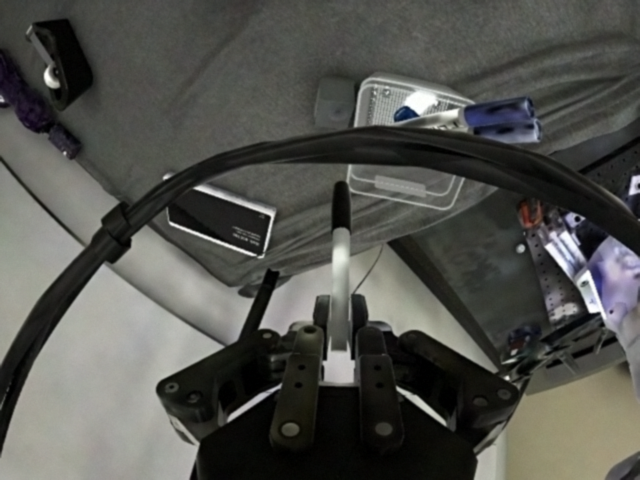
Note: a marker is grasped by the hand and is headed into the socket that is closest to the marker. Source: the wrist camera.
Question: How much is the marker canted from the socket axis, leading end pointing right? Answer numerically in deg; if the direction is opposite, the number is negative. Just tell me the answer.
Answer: 1

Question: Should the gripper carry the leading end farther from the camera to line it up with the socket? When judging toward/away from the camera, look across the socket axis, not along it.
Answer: No

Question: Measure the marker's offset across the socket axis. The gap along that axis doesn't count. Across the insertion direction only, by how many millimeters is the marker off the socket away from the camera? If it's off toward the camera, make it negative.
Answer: +2.3 mm

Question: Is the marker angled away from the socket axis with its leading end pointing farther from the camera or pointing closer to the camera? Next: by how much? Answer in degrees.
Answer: 20 deg farther

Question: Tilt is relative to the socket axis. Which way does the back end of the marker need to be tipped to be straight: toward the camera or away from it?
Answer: The back end needs to be tipped away from the camera.

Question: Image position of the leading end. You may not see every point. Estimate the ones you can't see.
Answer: (341, 186)

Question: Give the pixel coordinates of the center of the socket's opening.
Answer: (337, 115)

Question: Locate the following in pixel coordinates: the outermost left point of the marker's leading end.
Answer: (333, 186)

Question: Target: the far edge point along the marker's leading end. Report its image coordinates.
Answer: (341, 192)

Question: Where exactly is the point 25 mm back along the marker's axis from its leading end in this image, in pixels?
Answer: (341, 206)

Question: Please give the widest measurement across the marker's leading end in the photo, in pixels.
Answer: 16

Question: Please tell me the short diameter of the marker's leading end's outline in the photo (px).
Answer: 12

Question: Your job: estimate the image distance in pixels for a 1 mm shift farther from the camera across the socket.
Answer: 0.7

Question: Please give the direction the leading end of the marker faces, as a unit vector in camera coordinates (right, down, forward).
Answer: [0.06, -0.77, 0.64]

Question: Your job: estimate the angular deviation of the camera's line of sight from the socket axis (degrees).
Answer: 45

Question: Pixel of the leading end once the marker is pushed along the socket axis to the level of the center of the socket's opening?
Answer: (340, 116)

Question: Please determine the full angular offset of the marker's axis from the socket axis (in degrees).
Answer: 20
